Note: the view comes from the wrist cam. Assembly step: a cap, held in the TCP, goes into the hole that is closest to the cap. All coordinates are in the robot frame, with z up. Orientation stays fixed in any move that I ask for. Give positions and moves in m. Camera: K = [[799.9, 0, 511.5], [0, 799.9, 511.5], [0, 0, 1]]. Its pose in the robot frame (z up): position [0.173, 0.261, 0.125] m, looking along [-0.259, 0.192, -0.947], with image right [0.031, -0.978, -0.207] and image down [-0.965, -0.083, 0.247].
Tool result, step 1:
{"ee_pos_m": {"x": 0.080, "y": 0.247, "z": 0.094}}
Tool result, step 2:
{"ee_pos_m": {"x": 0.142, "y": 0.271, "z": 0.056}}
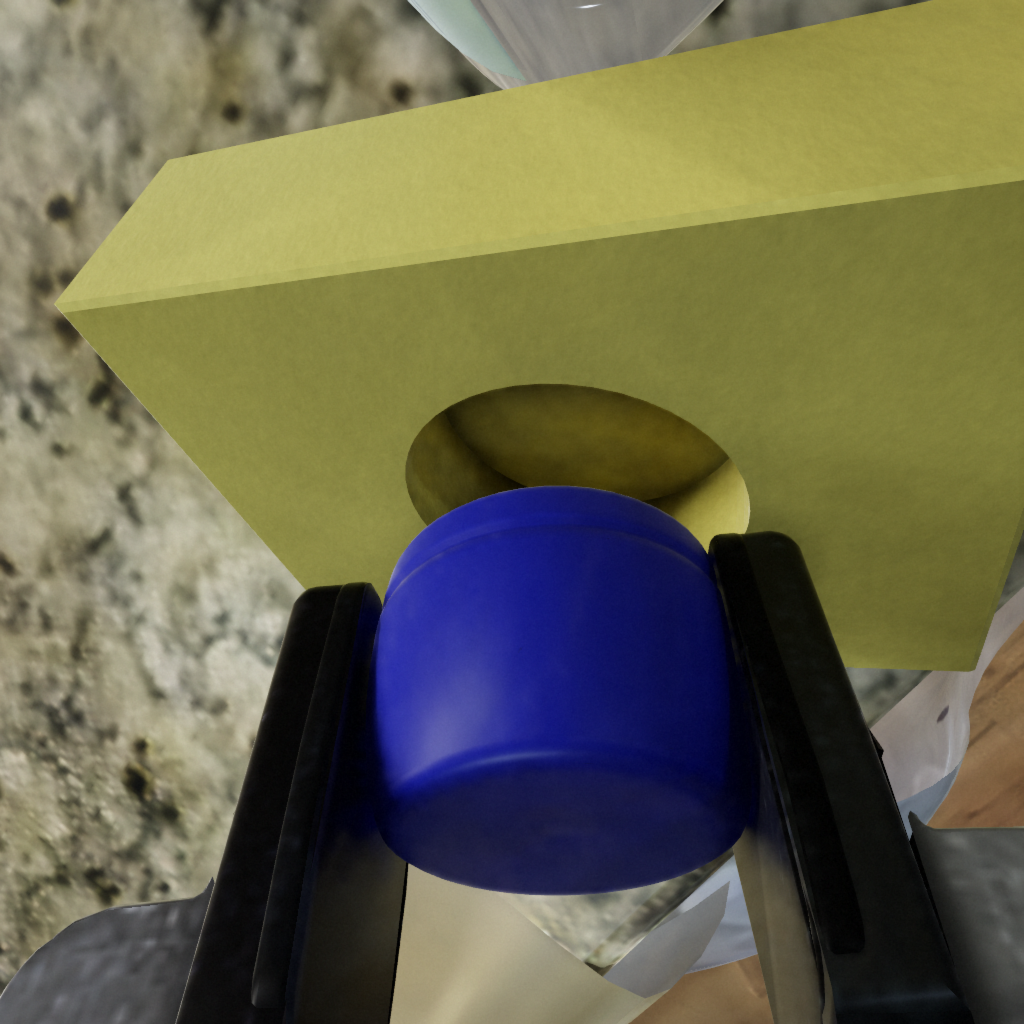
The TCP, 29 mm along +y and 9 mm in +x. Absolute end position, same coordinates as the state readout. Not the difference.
{"x": 0.151, "y": 0.300, "z": 0.056}

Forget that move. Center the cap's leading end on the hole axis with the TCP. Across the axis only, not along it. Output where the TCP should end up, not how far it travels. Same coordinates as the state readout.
{"x": 0.142, "y": 0.270, "z": 0.056}
